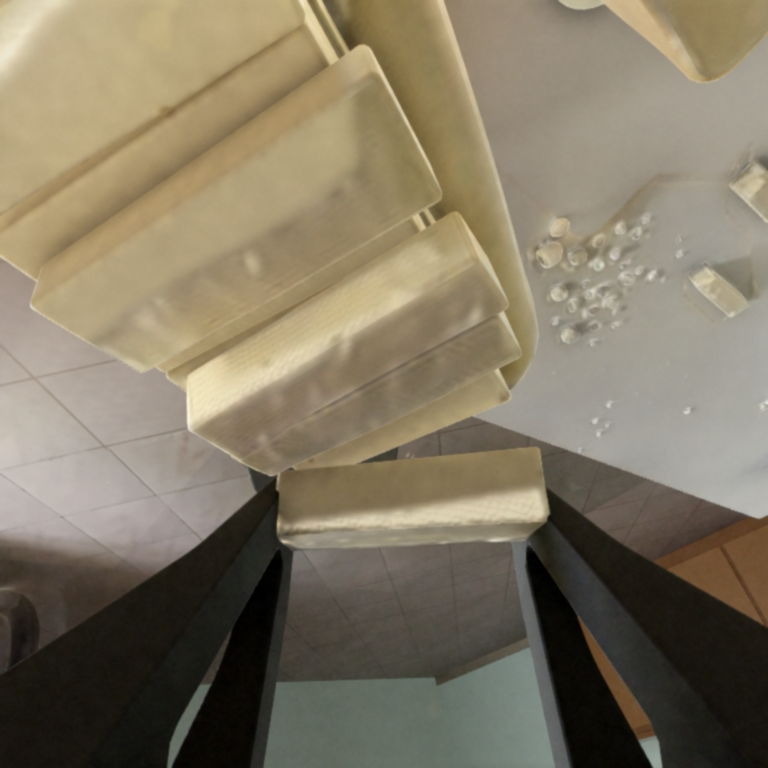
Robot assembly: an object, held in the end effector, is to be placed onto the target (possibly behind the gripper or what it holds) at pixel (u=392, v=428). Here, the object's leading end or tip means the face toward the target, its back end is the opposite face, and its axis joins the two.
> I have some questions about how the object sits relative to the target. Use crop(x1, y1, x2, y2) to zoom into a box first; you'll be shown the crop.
crop(210, 250, 590, 630)
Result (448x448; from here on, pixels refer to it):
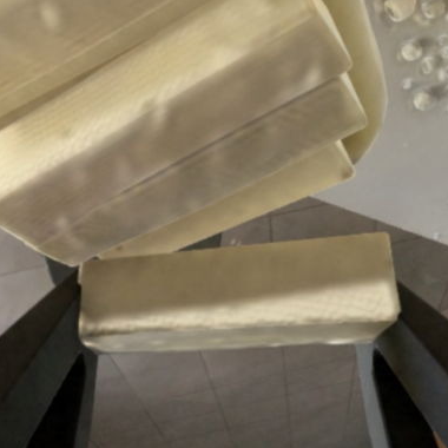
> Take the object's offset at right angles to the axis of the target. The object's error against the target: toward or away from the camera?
Away
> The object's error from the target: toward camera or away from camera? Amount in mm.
Away from camera, 1.9 mm.
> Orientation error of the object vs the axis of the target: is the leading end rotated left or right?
Right
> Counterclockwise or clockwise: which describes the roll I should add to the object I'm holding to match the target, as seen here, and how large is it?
Counterclockwise, 11°.
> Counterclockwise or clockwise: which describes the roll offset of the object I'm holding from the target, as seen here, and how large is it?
Clockwise, 11°.
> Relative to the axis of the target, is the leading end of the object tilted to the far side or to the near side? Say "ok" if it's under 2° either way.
Near side
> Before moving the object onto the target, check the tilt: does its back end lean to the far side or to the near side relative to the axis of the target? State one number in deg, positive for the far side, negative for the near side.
10
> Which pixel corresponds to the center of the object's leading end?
(225, 263)
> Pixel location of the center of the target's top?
(214, 210)
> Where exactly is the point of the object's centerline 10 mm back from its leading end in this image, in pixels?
(227, 323)
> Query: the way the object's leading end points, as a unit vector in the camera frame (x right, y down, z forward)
[-0.01, -0.89, 0.46]
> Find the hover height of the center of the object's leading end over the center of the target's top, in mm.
9.6
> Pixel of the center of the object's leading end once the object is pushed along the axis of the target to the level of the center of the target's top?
(215, 216)
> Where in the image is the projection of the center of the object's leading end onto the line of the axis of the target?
(225, 257)
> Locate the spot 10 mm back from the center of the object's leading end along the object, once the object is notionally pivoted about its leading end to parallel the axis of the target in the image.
(238, 318)
